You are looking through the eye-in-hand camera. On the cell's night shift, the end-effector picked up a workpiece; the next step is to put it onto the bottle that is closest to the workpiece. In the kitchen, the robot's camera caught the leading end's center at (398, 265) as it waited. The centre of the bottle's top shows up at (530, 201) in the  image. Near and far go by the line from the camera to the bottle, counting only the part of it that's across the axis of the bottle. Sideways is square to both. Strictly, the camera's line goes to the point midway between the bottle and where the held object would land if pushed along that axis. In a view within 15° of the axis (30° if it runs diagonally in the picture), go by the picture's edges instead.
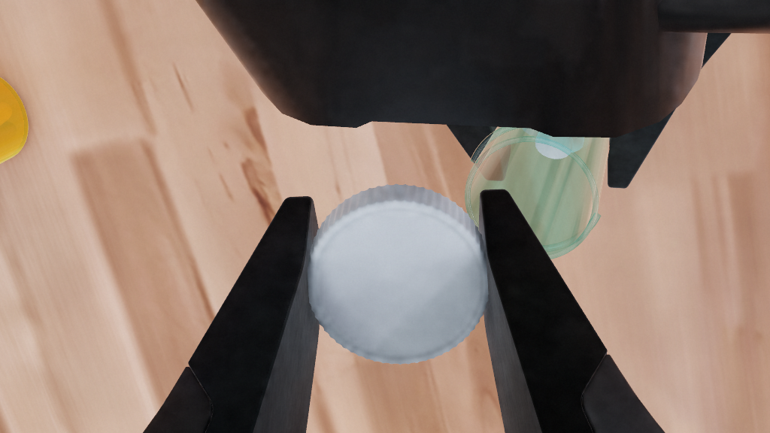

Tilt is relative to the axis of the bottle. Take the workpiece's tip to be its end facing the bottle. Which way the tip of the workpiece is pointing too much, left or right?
It points too much to the left.
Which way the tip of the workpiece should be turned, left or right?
It should be turned to the right.
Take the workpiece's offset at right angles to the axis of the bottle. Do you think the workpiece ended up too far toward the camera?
No
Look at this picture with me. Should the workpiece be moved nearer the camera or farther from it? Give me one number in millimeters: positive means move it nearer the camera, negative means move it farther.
+7 mm
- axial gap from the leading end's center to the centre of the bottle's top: 28 mm
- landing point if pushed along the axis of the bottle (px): (440, 199)
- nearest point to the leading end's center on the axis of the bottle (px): (504, 270)
